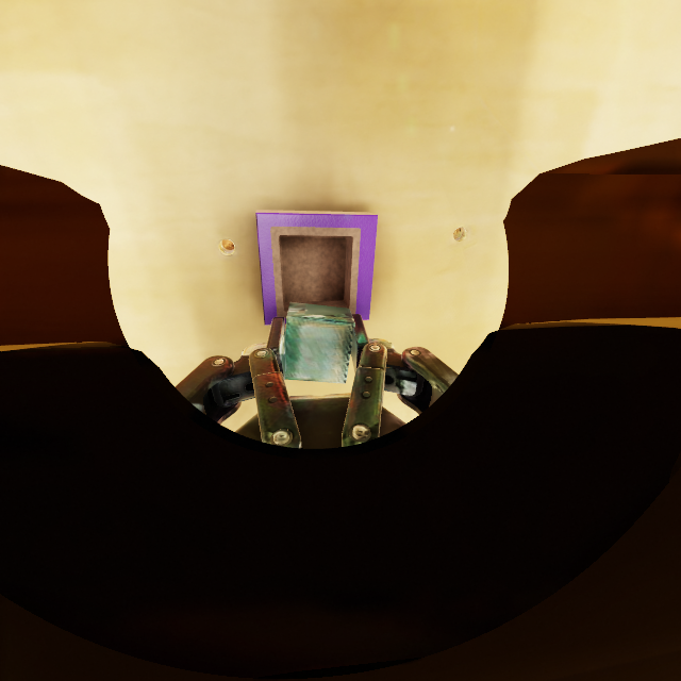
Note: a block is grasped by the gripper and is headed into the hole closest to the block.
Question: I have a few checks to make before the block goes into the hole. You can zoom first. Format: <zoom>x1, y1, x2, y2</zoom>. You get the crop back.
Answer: <zoom>170, 130, 480, 440</zoom>
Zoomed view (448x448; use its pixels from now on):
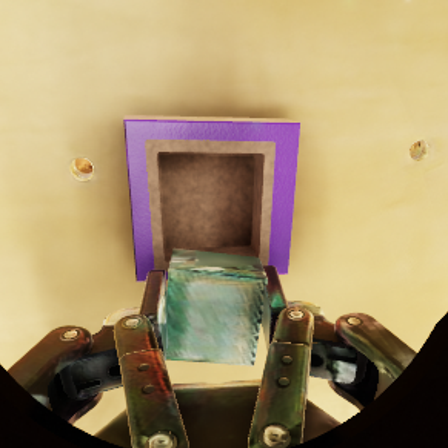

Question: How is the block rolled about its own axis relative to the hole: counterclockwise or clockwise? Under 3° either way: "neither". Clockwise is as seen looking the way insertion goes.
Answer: clockwise

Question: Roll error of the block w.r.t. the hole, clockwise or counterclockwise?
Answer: clockwise

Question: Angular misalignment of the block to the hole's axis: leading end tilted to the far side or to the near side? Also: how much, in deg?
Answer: far side, 4°

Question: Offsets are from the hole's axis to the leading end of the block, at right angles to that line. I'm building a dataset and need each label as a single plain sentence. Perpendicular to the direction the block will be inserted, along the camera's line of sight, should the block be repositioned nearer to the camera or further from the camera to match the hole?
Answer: It should be repositioned nearer to the camera.

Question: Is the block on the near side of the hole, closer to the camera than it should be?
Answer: No

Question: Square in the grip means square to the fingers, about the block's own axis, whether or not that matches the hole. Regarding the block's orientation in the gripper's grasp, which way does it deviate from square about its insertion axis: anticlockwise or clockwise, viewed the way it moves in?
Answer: Clockwise

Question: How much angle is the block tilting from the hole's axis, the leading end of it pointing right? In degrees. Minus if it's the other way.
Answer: 7

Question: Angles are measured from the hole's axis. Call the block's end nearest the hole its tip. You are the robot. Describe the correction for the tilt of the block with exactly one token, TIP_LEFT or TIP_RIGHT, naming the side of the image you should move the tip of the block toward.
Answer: TIP_LEFT

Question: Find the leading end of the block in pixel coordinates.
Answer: (212,294)

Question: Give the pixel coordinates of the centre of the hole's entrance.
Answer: (212,209)

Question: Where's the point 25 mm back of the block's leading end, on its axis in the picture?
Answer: (212,318)

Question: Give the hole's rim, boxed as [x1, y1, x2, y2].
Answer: [157, 152, 264, 262]

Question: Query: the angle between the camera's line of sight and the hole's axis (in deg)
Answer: 17°

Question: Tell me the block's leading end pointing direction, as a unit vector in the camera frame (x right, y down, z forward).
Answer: [-0.08, -0.42, 0.90]

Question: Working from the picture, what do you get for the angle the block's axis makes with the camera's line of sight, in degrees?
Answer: 24°

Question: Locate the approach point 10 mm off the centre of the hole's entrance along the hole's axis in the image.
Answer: (215,215)

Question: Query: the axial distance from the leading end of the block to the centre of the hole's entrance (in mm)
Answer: 6.6 mm

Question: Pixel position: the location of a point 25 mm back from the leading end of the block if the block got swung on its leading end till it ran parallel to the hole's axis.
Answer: (221,320)

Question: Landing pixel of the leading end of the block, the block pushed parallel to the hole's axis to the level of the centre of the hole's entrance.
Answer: (210,288)
